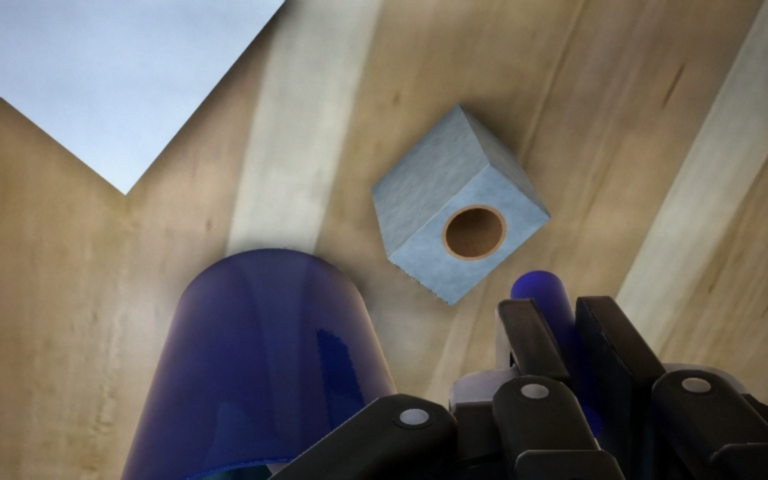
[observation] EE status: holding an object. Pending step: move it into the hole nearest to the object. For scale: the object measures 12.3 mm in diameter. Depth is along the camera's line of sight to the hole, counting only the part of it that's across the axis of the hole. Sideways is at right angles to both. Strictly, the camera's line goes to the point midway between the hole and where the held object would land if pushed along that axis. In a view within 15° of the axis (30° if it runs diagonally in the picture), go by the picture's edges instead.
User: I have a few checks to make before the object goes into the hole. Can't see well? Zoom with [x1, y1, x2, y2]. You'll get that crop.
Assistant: [370, 140, 600, 370]
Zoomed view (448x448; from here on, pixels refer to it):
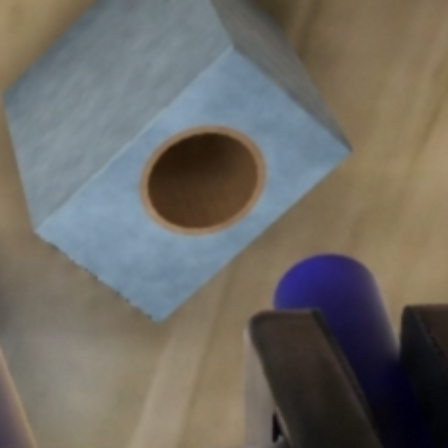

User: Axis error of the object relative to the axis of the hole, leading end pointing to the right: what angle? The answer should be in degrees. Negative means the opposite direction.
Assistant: +5

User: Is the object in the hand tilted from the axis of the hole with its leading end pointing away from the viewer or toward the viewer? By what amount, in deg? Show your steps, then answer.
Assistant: Leading end at (325, 298)
10 mm back along its center line: (339, 343)
If it were straight, that would be at (351, 351)
The difference has a component of 10.7 px toward the viewer
At about 6.87 px/mm, that's 10.7 / 6.87 = 1.6 mm
Its rear end leans asin(1.6 / 10) = 9° that way, so its leading end points away from the viewer
Final answer: away, 9°

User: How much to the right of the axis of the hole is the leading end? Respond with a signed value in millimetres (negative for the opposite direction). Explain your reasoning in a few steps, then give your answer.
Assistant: Leading end at (325, 298), hole at (202, 181)
Gap along the axis ≈ 31.2 mm
Pushed straight in, it lands at (258, 160)
Its miss has a component of 59.6 px to the right
Scale that way ≈ 7.64 px/mm
Offset = 59.6 / 7.64 = 7.8 mm
Final answer: +7.8
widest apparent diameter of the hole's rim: 113 px
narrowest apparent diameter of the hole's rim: 92 px
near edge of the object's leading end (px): (307, 255)
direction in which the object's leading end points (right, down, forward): [0.02, -0.44, 0.90]
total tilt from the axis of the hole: 10°
